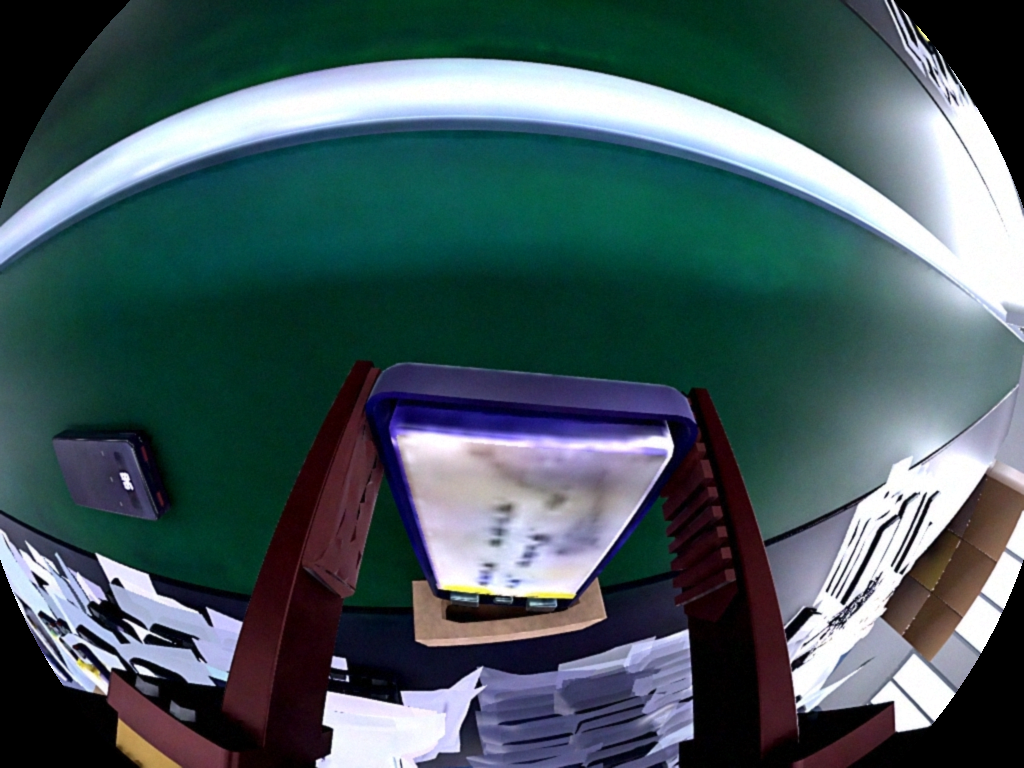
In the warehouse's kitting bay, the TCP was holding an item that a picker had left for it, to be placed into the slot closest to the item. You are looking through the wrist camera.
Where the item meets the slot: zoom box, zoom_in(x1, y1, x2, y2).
zoom_in(310, 310, 680, 680)
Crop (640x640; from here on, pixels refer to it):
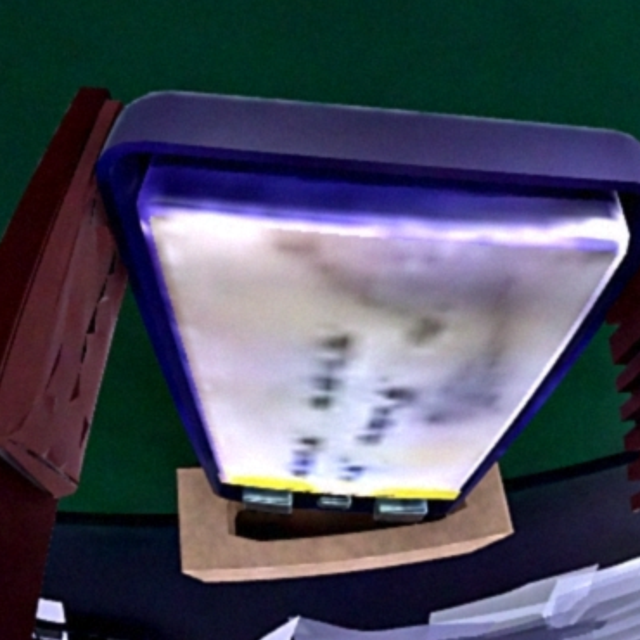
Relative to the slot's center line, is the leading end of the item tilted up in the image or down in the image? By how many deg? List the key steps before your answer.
Leading end at [333, 500]
50 mm back along its center line: [344, 443]
If it were straight, that would be at [346, 459]
The difference has a component of 16.3 px up in the image
At about 4.4 px/mm, that's 16.3 / 4.4 = 3.7 mm
Its back end leans asin(3.7 / 50) = 4° that way, so its leading end points down in the image
Answer: 4° down
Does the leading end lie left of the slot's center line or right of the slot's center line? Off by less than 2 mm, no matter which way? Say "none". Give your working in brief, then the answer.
Leading end at [333, 500], slot at [347, 509]
Gap along the axis ≈ 0.4 mm
Pushed straight in, it lands at [333, 500]
Its miss has a component of 14.4 px left
Scale that way ≈ 3.58 px/mm
Offset = 14.4 / 3.58 = 4.0 mm
Answer: Left
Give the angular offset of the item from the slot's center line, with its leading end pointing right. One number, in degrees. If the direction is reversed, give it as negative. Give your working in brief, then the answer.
Leading end at [333, 500]
50 mm back along its center line: [344, 443]
If it were straight, that would be at [346, 459]
The difference has a component of 1.6 px left
At about 4.73 px/mm, that's 1.6 / 4.73 = 0.3 mm
Its back end leans asin(0.3 / 50) = 0° that way
Answer: 0
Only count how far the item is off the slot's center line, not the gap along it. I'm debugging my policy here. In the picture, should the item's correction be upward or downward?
Downward
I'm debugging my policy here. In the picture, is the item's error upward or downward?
Upward
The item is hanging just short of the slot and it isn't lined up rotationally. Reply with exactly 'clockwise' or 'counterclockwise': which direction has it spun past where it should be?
clockwise
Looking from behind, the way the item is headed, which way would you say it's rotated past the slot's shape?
Clockwise.
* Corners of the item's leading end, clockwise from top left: [232, 470], [437, 486], [437, 523], [226, 508]
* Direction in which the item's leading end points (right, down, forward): [-0.07, 0.74, 0.67]
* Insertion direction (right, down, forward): [-0.07, 0.68, 0.72]
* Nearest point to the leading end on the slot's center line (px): [347, 508]
